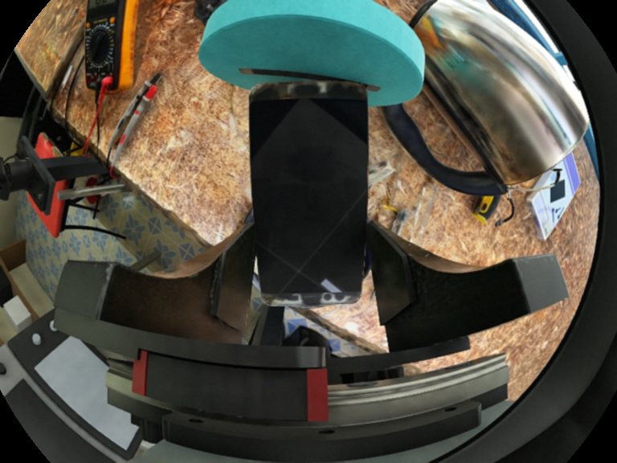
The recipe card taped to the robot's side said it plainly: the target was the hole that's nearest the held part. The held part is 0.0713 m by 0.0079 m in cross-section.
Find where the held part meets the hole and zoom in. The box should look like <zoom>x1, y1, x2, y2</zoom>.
<zoom>70, 20, 430, 380</zoom>
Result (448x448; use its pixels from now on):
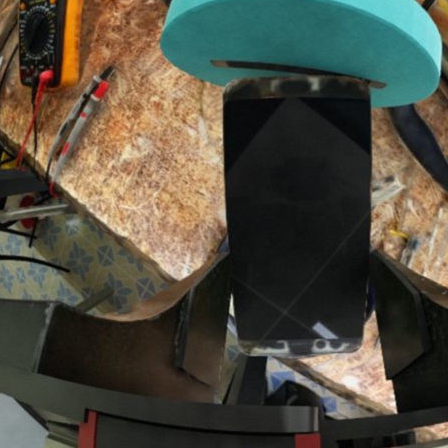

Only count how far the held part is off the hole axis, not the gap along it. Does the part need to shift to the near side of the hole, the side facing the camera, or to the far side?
far

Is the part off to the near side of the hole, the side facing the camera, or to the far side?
near

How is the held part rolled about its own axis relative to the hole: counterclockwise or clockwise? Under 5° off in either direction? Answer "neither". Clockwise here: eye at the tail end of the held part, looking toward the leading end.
neither

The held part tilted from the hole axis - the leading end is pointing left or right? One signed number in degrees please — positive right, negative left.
-9.5

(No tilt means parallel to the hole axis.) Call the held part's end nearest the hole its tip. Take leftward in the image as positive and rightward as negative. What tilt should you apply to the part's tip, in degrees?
-9.5°
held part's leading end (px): (296, 77)
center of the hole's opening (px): (297, 70)
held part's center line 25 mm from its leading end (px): (297, 124)
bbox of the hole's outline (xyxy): [225, 61, 370, 84]
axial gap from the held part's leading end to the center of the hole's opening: 4.8 mm
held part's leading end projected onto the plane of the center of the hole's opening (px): (298, 68)
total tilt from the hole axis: 9.5°
